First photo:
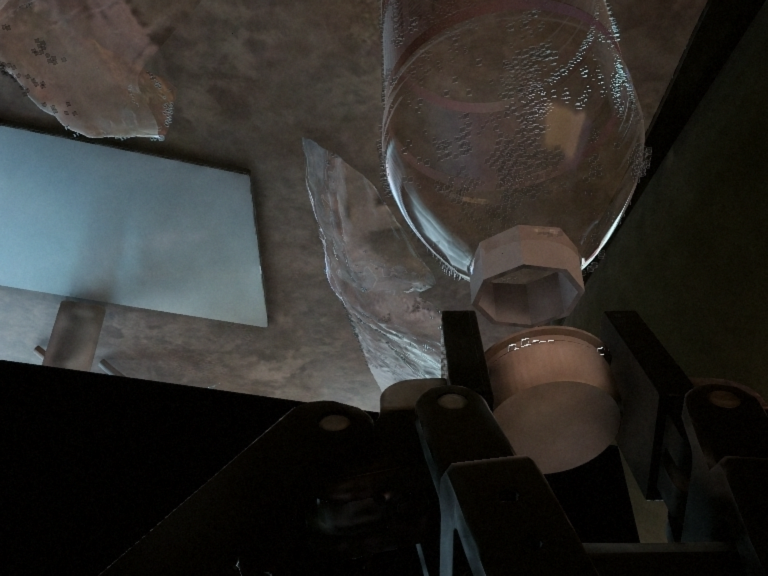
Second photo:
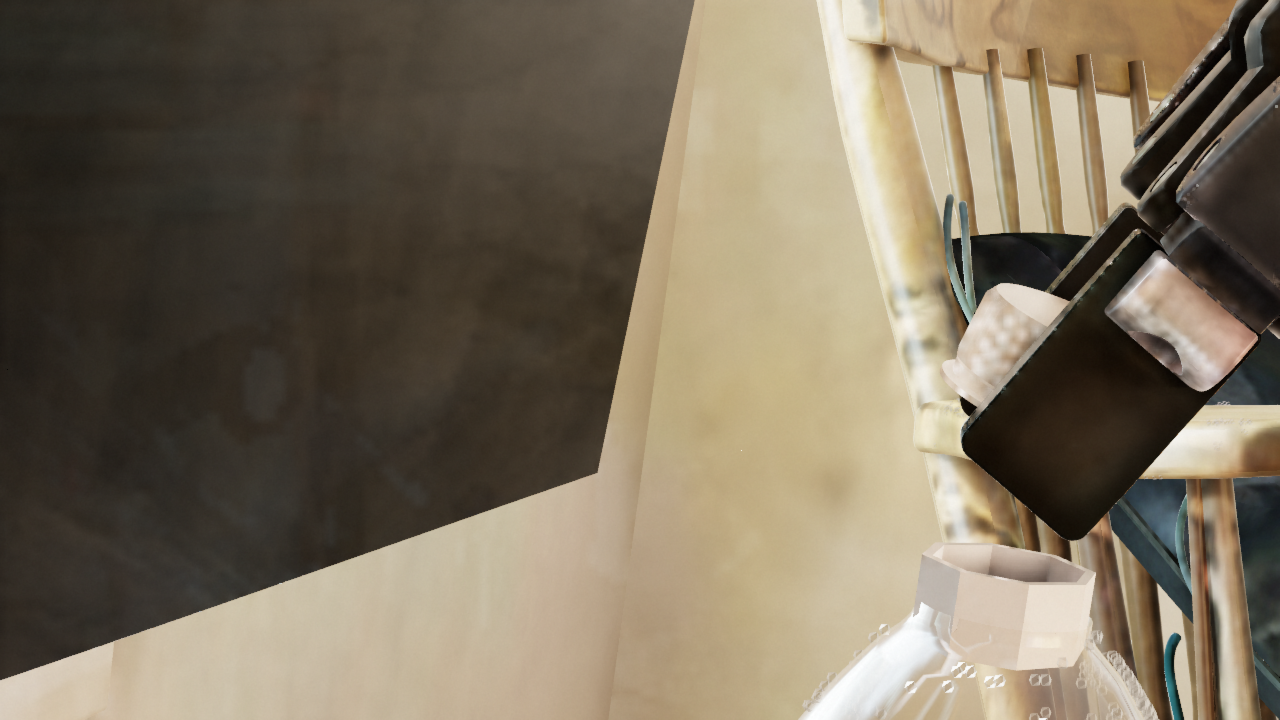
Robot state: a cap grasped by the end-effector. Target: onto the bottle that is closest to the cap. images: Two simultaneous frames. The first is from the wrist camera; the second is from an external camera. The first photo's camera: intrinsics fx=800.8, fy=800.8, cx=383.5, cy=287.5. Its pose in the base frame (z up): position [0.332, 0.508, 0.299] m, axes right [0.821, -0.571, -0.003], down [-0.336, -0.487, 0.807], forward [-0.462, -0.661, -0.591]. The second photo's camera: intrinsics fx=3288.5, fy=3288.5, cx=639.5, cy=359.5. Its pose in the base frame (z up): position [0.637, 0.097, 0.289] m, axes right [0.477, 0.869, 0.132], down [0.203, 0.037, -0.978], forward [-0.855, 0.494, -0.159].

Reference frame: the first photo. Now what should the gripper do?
Tilt the cap's tail end 7° left and 15° farther from the camera, pivoting on its leading end. Move the cap 1 mm farther from the camera. Then guide it straight on.
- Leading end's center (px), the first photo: [539, 379]
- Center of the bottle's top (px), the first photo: [527, 298]
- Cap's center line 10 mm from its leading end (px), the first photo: [550, 415]
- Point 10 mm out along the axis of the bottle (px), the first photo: [532, 335]
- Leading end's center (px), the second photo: [1038, 416]
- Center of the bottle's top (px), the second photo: [1009, 563]
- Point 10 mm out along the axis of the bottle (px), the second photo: [1019, 493]
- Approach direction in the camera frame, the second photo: [-0.13, 0.98, 0.16]
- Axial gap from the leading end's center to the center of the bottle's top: 21 mm
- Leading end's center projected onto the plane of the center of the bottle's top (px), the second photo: [1015, 564]
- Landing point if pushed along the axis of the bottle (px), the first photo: [529, 295]
